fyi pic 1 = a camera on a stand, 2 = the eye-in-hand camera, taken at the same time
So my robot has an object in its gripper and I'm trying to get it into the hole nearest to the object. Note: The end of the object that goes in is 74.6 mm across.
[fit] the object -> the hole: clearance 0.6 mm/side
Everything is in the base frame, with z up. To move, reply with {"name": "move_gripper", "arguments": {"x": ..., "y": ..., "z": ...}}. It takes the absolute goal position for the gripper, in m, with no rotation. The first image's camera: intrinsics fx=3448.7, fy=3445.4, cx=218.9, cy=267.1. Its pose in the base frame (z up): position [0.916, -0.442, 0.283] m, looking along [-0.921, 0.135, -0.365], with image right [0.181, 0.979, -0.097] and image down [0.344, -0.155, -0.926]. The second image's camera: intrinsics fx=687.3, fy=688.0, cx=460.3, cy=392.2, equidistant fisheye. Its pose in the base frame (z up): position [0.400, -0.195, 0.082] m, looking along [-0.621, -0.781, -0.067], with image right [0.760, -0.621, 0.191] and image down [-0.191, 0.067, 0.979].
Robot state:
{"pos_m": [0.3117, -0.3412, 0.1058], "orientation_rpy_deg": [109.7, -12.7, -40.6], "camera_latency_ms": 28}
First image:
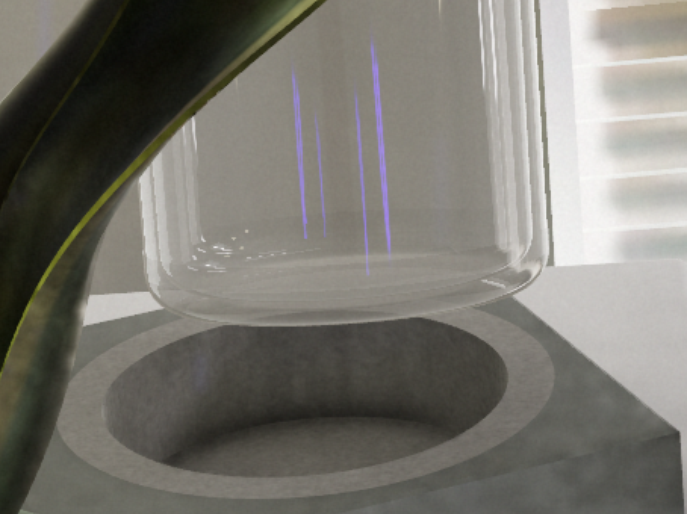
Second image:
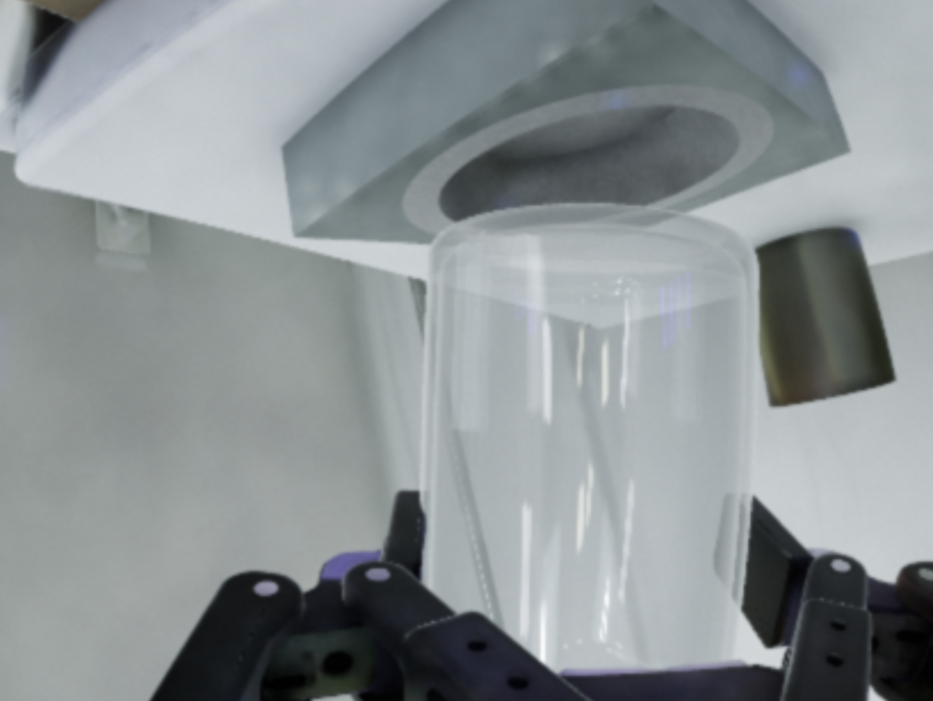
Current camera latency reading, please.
28 ms

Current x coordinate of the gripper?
0.3117

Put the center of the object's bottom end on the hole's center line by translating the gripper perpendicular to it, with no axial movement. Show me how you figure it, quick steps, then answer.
Now at [0.3117, -0.3412, 0.1058]
Move by [-0.0010, -0.0098, 0.0000]
x: 0.3117 - 0.0010 = 0.3107
y: -0.3412 - 0.0098 = -0.3510
z: 0.1058 + 0.0000 = 0.1058
=> {"name": "move_gripper", "arguments": {"x": 0.3107, "y": -0.3510, "z": 0.1058}}
